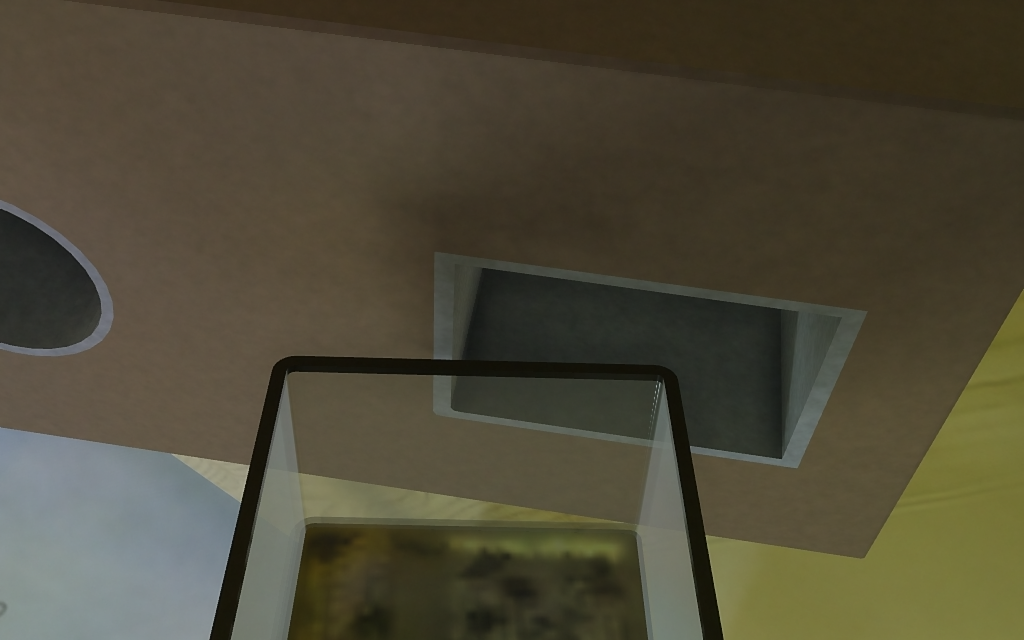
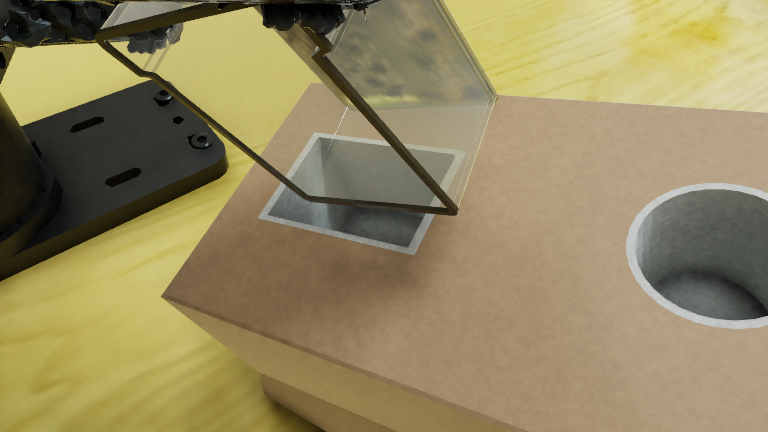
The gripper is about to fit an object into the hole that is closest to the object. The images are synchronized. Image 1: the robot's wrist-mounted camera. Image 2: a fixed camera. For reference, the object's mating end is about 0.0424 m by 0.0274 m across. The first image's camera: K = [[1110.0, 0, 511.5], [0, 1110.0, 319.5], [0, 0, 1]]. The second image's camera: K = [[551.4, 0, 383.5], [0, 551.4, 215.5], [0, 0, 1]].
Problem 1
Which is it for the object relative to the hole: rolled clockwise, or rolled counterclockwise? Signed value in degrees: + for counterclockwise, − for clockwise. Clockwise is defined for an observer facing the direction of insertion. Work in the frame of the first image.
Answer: 1
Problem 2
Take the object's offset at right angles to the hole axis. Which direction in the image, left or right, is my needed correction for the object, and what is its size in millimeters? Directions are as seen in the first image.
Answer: Right, 17 mm
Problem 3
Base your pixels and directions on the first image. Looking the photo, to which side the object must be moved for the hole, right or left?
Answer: Right
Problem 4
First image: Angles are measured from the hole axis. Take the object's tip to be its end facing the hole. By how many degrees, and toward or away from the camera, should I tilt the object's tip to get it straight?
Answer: 10 degrees, toward the camera.
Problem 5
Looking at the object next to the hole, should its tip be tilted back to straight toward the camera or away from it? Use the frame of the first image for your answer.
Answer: Its tip should be tilted back toward the camera.
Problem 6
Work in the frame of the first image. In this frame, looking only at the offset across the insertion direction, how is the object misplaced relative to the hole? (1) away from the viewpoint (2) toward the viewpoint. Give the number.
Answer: 1
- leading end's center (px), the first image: (471, 446)
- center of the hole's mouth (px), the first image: (628, 368)
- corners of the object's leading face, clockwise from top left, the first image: (275, 351), (670, 361), (640, 528), (297, 521)
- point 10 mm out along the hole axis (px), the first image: (621, 436)
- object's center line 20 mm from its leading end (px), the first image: (467, 594)
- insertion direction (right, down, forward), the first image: [0.15, -0.75, 0.64]
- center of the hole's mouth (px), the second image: (358, 185)
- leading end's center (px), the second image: (399, 155)
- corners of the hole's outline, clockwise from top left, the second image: (318, 136), (455, 154), (409, 248), (267, 215)
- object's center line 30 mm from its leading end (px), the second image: (318, 66)
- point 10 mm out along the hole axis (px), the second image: (343, 159)
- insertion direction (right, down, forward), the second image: [0.32, 0.59, 0.74]
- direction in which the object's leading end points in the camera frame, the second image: [0.51, 0.46, 0.73]
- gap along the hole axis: 14 mm
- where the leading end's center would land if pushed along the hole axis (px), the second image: (416, 193)
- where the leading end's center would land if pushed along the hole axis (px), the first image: (491, 352)
